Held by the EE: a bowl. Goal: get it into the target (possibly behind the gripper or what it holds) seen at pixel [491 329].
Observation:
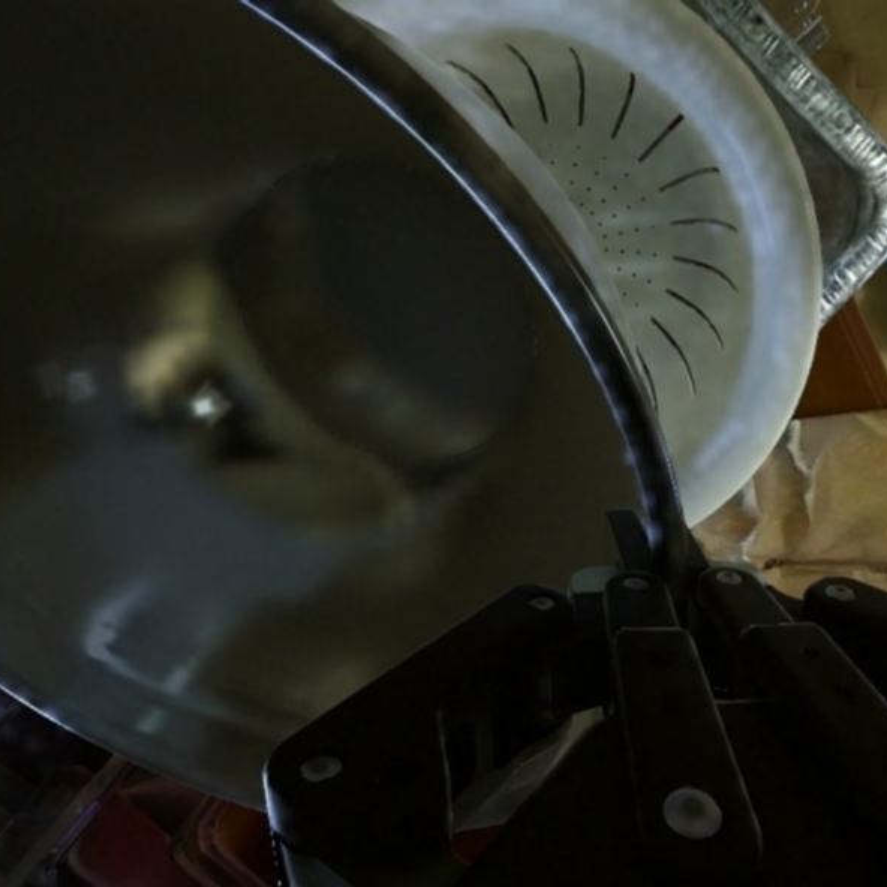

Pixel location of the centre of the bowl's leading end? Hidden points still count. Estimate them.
(382, 327)

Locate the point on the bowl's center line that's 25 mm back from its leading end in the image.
(354, 353)

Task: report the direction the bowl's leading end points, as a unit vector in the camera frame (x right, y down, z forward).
[0.23, -0.57, 0.79]

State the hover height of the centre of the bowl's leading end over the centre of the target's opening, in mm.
27

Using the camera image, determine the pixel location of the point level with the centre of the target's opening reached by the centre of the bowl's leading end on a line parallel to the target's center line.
(407, 307)

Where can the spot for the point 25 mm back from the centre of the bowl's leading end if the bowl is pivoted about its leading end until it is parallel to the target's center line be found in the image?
(354, 349)

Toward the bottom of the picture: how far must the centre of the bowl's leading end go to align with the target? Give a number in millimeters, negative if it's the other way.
7

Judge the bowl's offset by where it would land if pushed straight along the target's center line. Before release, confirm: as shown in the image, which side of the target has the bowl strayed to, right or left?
Left

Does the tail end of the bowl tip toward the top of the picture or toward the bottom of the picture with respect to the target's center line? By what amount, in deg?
3° down

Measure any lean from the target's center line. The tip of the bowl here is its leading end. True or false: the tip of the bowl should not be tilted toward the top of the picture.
True
